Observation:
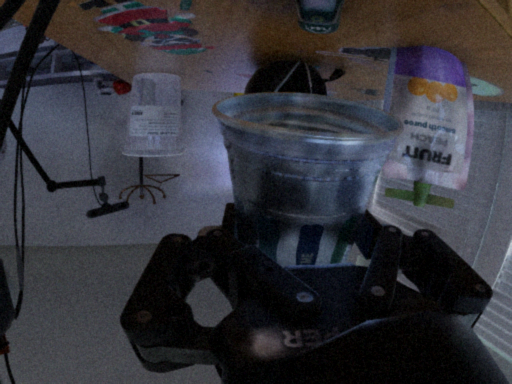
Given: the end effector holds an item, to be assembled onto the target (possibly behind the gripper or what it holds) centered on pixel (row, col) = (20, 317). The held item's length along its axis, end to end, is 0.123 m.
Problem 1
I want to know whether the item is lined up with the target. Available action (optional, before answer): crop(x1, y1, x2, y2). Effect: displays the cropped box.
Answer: crop(120, 0, 400, 280)
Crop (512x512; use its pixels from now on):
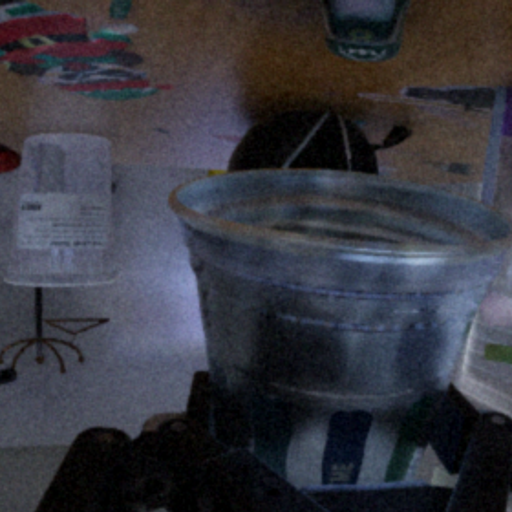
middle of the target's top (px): [361, 36]
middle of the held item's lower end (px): [345, 192]
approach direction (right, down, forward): [0.07, -0.96, -0.26]
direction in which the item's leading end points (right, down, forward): [0.02, -0.86, -0.51]
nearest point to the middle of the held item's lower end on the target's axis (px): [351, 193]
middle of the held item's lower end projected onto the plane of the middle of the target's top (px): [355, 36]
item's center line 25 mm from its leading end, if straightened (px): [337, 281]
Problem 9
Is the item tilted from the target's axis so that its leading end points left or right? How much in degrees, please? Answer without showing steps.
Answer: 0°
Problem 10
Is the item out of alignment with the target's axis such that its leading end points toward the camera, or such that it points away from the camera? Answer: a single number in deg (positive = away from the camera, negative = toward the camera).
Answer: -16
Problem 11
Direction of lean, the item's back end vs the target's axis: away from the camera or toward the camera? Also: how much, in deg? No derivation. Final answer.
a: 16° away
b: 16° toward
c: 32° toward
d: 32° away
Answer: a
